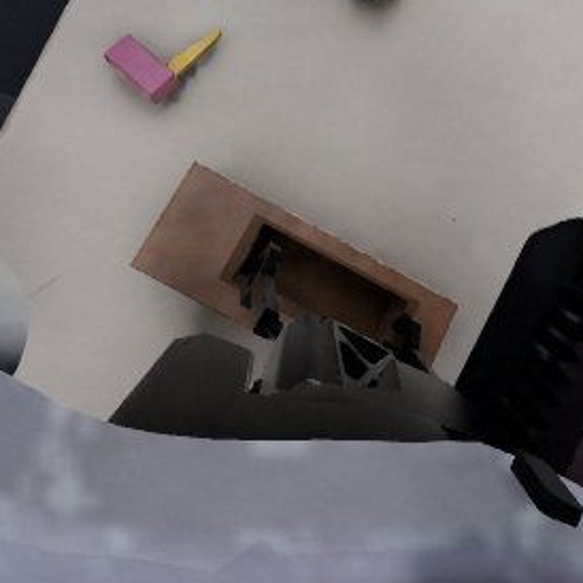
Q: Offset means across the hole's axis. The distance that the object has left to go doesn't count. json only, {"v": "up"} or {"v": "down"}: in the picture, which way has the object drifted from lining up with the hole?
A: {"v": "down"}

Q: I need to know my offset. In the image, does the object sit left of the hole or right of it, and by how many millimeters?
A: Right of it, 2 mm

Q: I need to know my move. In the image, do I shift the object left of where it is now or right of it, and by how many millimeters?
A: Left of it, 2 mm

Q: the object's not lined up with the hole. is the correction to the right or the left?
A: to the left

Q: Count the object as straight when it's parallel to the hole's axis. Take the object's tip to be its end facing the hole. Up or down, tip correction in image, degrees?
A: Down 8°

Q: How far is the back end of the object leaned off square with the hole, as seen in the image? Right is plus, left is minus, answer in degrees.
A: 6°

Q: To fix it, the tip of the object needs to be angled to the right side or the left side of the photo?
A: It needs to be angled to the right side.

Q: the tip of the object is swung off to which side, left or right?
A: left
